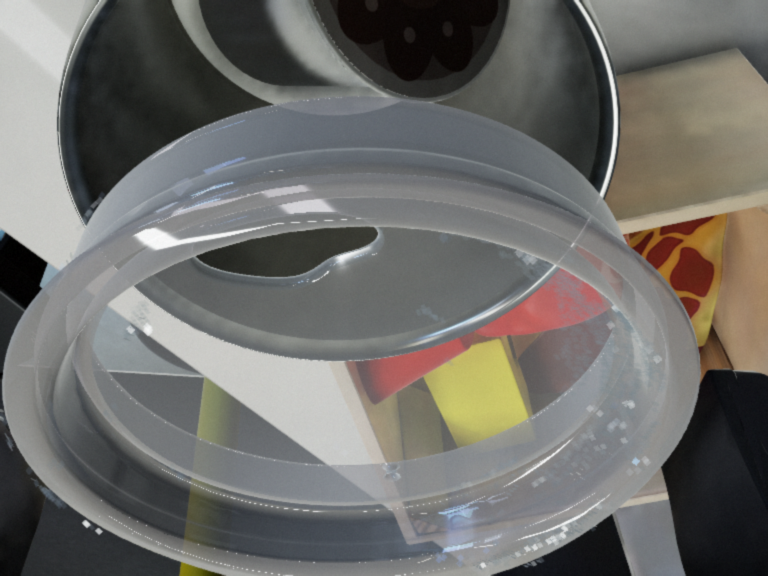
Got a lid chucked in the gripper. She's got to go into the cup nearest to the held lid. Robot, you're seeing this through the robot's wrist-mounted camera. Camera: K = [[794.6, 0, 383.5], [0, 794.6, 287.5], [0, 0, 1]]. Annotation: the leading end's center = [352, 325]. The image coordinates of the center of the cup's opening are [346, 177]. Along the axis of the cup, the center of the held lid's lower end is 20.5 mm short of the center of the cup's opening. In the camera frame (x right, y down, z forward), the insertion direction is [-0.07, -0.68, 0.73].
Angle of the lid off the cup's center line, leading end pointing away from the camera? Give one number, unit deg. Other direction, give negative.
-4.3
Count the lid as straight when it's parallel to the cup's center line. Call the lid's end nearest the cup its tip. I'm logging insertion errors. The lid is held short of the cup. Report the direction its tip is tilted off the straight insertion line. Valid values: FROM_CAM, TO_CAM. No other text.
TO_CAM
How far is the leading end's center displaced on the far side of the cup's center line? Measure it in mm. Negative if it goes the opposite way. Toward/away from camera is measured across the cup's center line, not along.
9
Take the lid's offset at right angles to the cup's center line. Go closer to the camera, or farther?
Closer.
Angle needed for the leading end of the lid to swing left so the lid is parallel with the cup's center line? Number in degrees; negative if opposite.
1.2
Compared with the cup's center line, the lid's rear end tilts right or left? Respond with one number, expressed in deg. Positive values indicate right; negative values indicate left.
-1.2
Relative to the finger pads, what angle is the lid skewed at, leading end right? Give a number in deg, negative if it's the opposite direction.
0.1
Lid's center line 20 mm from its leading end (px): [356, 459]
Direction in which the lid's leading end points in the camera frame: [-0.05, -0.73, 0.68]
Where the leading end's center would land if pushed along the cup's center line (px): [346, 227]
